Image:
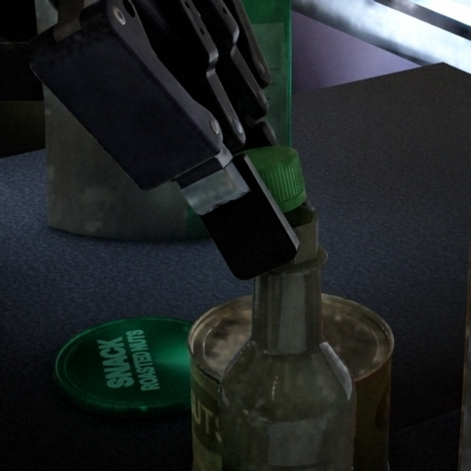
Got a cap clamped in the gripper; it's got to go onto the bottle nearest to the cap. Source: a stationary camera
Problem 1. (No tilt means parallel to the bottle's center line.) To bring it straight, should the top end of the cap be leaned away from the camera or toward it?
Lean it 6 degrees toward the camera.
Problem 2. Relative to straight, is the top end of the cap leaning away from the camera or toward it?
It leans 6 degrees away from the camera.
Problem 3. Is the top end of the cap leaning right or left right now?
Left
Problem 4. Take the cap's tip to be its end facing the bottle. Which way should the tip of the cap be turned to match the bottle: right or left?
Left
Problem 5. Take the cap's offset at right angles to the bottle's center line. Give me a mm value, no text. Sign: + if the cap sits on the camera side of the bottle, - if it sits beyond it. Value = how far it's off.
-2
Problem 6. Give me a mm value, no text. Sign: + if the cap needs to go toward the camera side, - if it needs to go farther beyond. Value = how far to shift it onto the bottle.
2
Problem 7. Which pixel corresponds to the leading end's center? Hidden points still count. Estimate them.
[266, 204]
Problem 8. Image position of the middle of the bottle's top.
[286, 216]
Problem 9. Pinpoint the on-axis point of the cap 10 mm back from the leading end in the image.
[260, 175]
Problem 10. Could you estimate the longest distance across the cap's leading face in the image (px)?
81
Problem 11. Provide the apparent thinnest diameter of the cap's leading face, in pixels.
25
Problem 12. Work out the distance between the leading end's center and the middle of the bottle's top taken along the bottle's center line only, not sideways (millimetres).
3
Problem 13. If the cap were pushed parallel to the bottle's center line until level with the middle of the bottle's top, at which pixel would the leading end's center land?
[266, 214]
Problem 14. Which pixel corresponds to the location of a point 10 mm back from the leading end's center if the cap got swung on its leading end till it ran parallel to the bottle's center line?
[266, 175]
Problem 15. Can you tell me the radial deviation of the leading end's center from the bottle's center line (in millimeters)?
7
